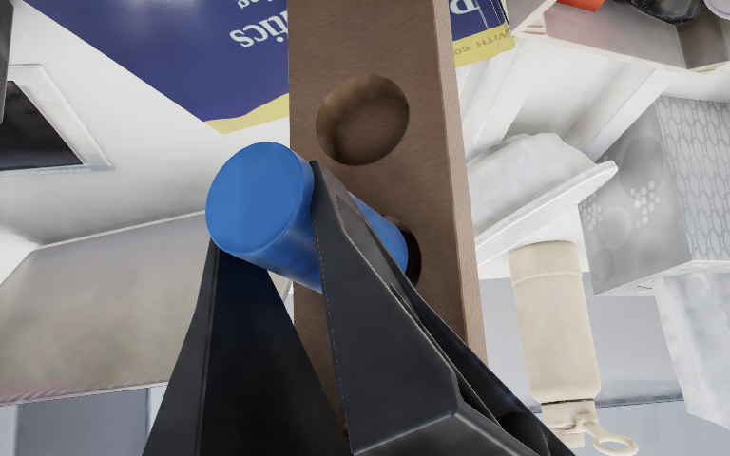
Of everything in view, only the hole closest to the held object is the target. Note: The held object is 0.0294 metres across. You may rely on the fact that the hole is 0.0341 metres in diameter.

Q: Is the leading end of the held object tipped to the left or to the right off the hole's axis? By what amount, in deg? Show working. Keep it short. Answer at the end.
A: Leading end at x=366, y=261
50 mm back along its center line: x=274, y=209
If it were straight, that would be at x=302, y=216
The difference has a component of 29.0 px to the left
At about 3.66 px/mm, that's 29.0 / 3.66 = 7.9 mm
Its rear end leans asin(7.9 / 50) = 9° that way, so its leading end points to the right
Final answer: right, 9°

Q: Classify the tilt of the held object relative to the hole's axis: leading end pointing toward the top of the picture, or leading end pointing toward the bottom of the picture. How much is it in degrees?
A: down, 3°
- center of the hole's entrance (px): x=369, y=264
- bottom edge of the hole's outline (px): x=369, y=317
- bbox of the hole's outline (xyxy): [320, 214, 421, 317]
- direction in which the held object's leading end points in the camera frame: [0.47, 0.31, 0.83]
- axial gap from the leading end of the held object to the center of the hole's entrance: 3.3 mm
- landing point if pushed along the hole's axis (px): x=369, y=264
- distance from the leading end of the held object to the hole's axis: 0.3 mm
